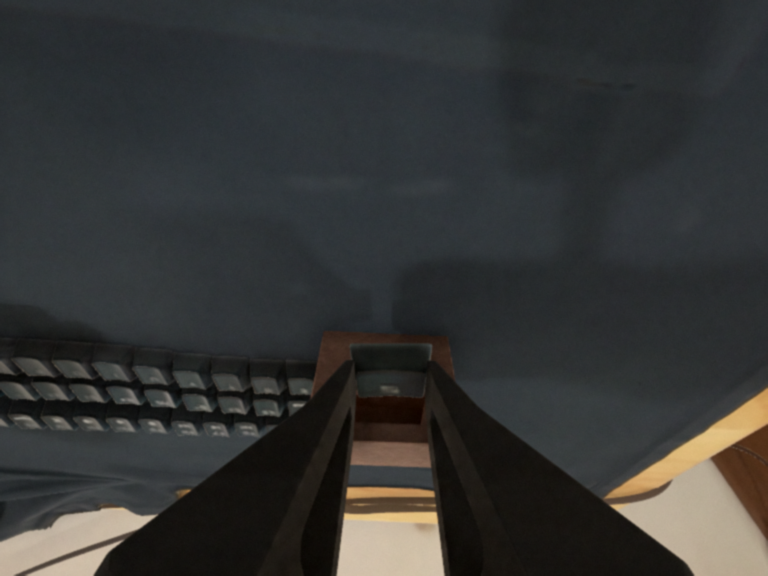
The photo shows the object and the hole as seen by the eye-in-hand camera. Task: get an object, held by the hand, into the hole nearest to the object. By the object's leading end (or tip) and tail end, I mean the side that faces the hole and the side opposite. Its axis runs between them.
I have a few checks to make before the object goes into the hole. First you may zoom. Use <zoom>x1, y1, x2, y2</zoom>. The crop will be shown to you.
<zoom>300, 290, 480, 470</zoom>
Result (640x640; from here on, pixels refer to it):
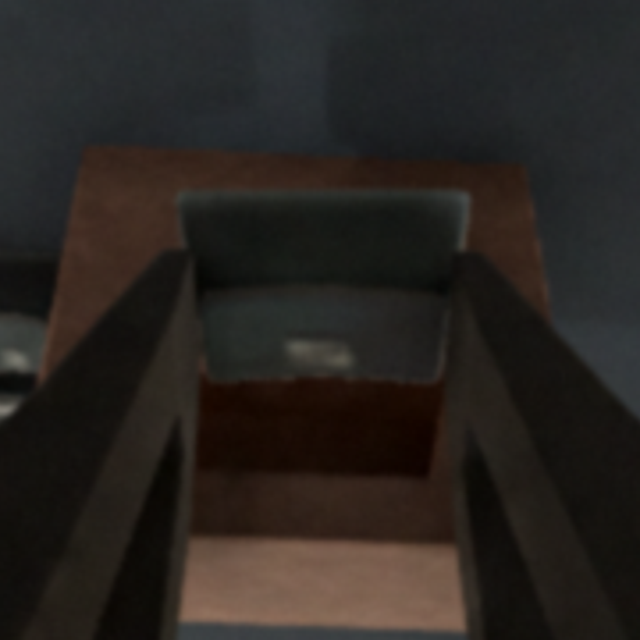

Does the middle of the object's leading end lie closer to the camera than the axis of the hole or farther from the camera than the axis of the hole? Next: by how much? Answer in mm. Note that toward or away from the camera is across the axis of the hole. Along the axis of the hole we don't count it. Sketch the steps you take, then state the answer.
Leading end at (322, 345), hole at (314, 418)
Gap along the axis ≈ 13.0 mm
Pushed straight in, it lands at (314, 413)
Its miss has a component of 4.1 px farther from the camera
Scale that way ≈ 8.61 px/mm
Offset = 4.1 / 8.61 = 0.5 mm
Answer: farther, 0.5 mm

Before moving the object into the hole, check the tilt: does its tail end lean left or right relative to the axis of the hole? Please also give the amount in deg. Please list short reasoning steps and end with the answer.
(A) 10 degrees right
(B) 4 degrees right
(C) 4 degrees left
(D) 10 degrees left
Leading end at (322, 345)
10 mm back along its center line: (322, 280)
If it were straight, that would be at (329, 286)
The difference has a component of 7.8 px left
At about 10.59 px/mm, that's 7.8 / 10.59 = 0.7 mm
Its tail end leans asin(0.7 / 10) = 4° that way, so its leading end points right
Answer: C

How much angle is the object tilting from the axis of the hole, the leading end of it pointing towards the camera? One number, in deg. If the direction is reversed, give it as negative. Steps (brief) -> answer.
If it were straight, the object would be seen about 33° from end-on
It's seen about 36° from end-on
Its tail end leans 36 - 33 = 3° farther from the camera, so its leading end points closer to the camera
Answer: 3
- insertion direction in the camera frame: [-0.05, 0.75, 0.66]
